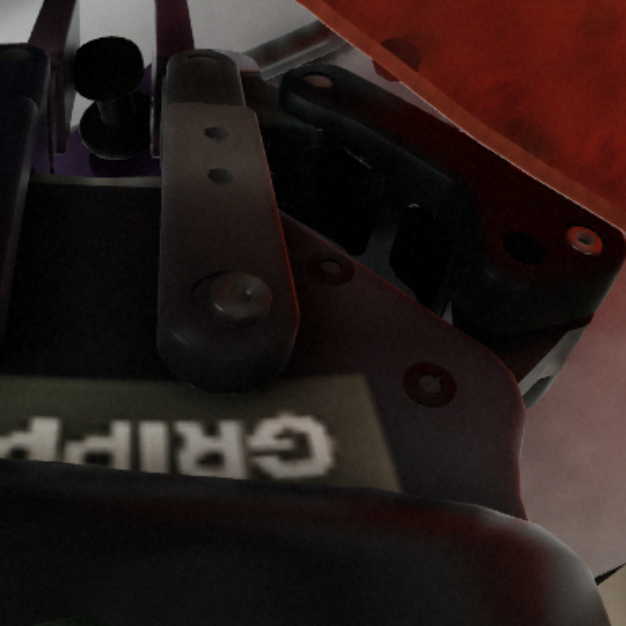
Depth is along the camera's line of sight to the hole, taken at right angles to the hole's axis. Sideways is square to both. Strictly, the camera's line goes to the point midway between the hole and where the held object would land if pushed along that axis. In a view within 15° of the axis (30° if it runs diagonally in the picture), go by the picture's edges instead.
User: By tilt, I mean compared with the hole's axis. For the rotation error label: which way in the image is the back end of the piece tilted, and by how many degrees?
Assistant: Right, 16°
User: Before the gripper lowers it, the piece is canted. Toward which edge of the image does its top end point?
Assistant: Right
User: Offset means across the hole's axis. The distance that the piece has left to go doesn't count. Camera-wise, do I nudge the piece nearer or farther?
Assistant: nearer
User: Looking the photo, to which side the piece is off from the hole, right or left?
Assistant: Right
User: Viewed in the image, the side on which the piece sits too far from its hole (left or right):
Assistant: Right
